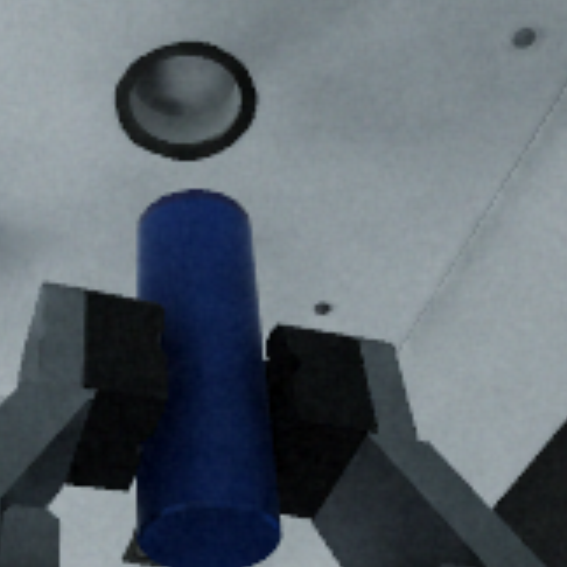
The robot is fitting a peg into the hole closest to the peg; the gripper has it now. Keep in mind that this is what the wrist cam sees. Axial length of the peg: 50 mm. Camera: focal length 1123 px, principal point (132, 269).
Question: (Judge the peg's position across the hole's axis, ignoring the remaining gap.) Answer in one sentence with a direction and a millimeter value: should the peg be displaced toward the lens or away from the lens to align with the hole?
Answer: It should be displaced 5.0 mm toward the lens.
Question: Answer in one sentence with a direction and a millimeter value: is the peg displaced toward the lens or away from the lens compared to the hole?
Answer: It is displaced 5.0 mm away from the lens.
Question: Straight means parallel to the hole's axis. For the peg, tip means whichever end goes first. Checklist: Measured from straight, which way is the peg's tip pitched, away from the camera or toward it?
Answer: The tip is pitched 3° toward the camera.
